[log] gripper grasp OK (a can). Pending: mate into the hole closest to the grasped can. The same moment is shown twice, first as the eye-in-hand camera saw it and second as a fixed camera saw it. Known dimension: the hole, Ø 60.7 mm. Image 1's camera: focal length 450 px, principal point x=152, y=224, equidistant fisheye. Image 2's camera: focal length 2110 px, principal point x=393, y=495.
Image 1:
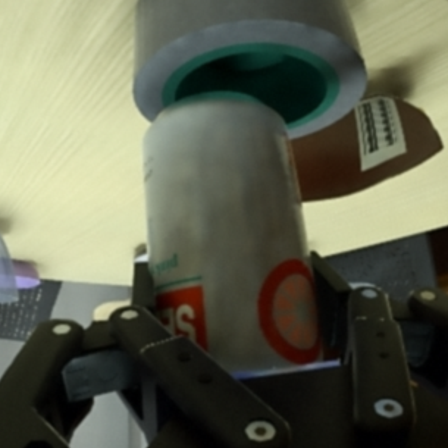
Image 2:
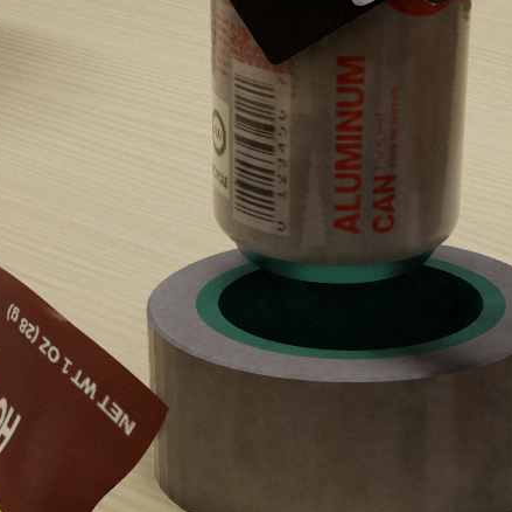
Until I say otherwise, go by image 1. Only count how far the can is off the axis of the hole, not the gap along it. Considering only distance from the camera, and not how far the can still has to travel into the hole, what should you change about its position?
Move it closer to the camera

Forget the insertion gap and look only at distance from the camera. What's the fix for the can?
Move it toward the camera.

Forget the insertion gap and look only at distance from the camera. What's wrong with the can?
Too far from the camera.

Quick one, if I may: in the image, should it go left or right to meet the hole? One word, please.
right

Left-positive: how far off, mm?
17 mm

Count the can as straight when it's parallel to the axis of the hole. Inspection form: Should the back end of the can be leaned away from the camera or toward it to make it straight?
The back end should be leaned 2° away from the camera.

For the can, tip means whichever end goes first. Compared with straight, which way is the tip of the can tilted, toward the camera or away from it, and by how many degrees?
Away from the camera, 2°

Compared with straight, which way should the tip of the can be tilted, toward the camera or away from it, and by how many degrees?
Toward the camera, 2°

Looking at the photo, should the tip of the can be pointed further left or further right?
It should be pointed further right.

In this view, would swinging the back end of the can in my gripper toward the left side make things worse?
No

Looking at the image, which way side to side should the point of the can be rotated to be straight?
Right
